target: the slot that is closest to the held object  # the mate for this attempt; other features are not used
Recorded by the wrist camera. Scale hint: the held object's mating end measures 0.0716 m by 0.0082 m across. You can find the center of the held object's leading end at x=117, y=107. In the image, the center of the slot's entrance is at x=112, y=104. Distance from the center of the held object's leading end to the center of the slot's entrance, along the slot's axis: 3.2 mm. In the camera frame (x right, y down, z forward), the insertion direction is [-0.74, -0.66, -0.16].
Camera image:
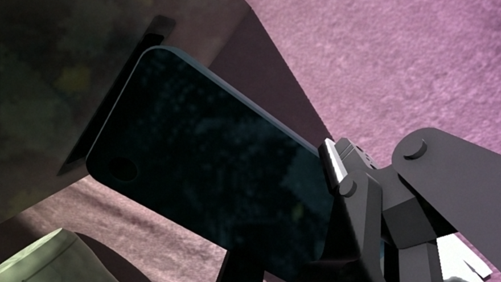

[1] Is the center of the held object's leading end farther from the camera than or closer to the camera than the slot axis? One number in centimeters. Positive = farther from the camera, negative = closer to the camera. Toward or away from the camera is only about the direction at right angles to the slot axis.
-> -0.2
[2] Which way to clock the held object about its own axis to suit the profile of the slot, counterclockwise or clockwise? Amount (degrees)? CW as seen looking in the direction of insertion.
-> 2 degrees counterclockwise
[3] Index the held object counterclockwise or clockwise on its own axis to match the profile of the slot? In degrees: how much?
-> 2 degrees counterclockwise
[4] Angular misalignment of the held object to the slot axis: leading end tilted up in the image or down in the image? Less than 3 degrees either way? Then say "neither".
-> Down
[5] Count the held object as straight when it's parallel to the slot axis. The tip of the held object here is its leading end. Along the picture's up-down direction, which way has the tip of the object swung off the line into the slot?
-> Downward
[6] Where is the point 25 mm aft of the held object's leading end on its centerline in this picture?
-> x=171, y=141
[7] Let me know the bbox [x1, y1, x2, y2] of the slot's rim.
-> [64, 32, 165, 165]
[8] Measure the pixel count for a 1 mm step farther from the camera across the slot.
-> 1.2
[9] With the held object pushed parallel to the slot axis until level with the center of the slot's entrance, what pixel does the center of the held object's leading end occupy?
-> x=110, y=102
